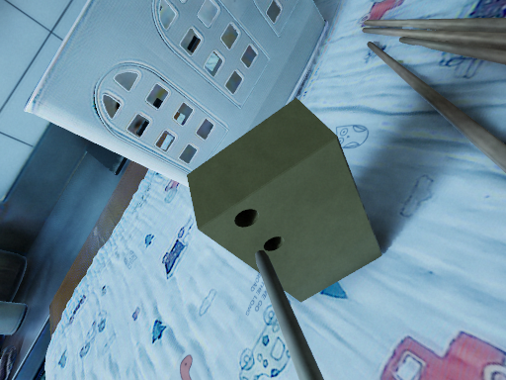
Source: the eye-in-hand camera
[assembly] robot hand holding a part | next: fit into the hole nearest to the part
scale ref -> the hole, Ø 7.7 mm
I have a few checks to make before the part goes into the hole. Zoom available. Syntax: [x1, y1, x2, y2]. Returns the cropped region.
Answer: [160, 150, 380, 370]
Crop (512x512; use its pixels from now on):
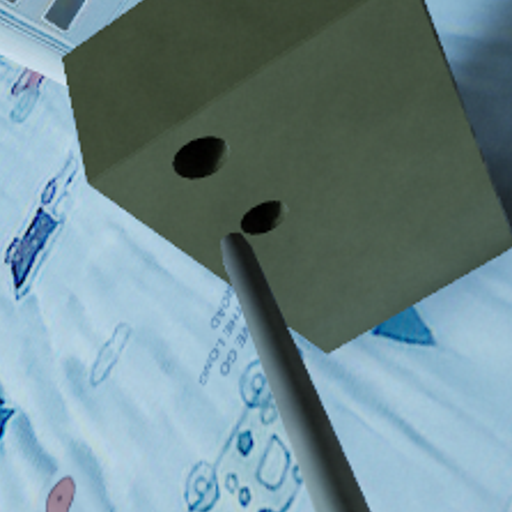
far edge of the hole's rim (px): (208, 175)
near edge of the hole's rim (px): (194, 139)
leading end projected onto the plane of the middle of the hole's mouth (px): (201, 162)
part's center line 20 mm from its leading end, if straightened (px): (300, 413)
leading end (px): (231, 238)
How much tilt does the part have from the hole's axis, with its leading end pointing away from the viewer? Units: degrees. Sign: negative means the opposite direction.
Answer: -4
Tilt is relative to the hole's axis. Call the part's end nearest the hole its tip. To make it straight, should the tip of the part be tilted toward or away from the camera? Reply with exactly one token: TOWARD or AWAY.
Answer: AWAY
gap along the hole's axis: 12.2 mm
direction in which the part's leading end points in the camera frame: [-0.32, -0.68, 0.66]
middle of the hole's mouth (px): (201, 158)
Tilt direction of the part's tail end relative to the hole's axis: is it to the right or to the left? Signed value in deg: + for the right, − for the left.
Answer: 1
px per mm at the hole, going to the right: 7.8
